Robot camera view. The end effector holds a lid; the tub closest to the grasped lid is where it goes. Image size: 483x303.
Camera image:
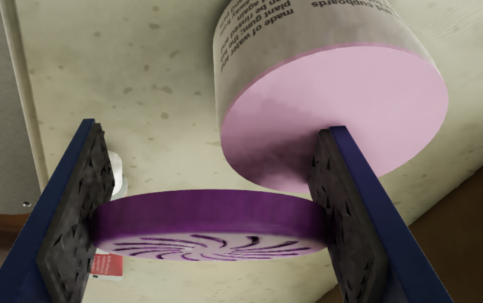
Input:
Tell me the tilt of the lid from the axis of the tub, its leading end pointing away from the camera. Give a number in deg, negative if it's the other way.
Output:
-18

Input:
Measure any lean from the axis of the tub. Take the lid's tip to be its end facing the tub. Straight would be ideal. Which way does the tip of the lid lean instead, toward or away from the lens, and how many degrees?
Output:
Toward the lens, 18°

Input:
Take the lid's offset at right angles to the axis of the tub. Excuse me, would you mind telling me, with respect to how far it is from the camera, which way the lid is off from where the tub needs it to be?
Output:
Too far from the camera

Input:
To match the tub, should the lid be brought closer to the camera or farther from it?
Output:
Closer

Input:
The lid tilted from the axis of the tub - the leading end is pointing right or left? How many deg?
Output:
right, 4 deg

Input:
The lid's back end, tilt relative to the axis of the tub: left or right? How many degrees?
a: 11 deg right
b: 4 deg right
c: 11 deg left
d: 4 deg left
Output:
d
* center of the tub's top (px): (327, 134)
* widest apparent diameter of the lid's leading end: 232 px
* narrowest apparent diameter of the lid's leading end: 48 px
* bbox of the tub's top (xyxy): [220, 45, 448, 193]
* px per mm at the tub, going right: 4.0
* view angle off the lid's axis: 79 deg
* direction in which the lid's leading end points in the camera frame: [0.02, -0.91, 0.42]
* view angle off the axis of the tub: 51 deg
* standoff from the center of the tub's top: 0.0158 m
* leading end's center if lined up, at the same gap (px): (344, 183)
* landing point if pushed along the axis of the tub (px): (203, 173)
